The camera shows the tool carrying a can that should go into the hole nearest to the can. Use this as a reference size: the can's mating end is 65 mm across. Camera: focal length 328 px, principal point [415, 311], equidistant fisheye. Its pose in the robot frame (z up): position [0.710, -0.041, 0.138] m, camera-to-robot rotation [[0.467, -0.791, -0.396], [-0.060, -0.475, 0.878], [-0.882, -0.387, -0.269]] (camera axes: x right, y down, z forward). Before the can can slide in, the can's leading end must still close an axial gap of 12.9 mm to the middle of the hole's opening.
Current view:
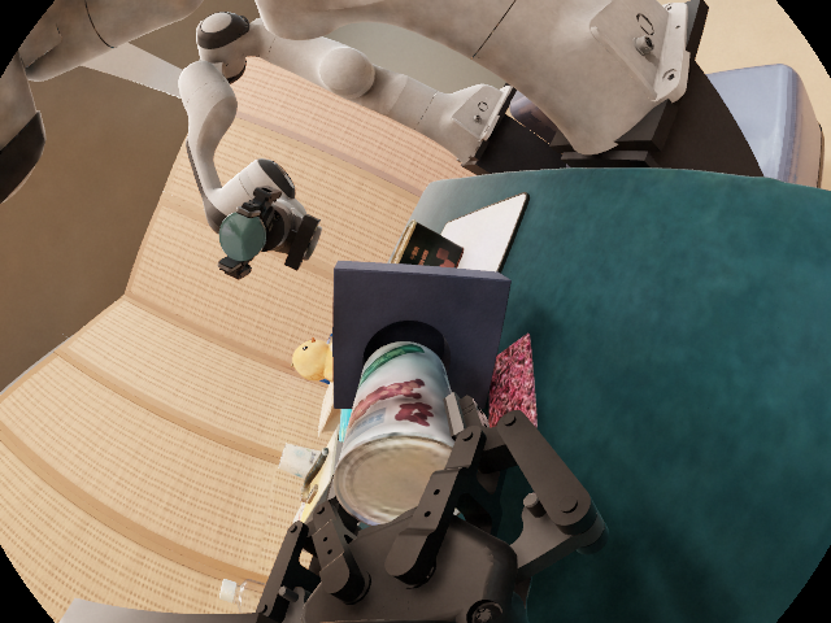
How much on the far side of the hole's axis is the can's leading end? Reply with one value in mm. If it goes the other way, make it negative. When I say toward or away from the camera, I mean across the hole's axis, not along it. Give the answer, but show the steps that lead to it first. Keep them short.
Leading end at [404, 381], hole at [407, 362]
Gap along the axis ≈ 12.9 mm
Pushed straight in, it lands at [402, 373]
Its miss has a component of 9.7 px away from the camera
Scale that way ≈ 1.1 px/mm
Offset = 9.7 / 1.1 = 8.8 mm
So: 8.8

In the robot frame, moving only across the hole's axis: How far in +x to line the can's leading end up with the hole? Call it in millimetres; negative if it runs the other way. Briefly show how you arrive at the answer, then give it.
Move right ≈ 5.6 mm, along [0.60, 0.10, -0.80]
Move away from the camera ≈ -8.9 mm, along [-0.78, -0.14, -0.61]
x: 5.6 × 0.6 + -8.9 × -0.78 = 10.3 mm
So: 10.3

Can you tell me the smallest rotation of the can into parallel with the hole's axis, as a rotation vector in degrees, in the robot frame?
[8, 1, -2]

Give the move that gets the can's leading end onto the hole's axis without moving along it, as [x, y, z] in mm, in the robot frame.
[10.3, 1.8, 0.9]

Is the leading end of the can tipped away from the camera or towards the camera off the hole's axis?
away

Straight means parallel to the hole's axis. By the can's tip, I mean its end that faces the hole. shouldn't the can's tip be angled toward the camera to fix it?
yes

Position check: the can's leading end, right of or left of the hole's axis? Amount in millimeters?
left, 5.6 mm

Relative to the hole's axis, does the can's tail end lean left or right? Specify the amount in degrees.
left, 5 degrees

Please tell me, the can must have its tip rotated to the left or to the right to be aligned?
To the left.
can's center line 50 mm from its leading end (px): [404, 416]
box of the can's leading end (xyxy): [362, 341, 446, 417]
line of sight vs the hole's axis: 29 degrees
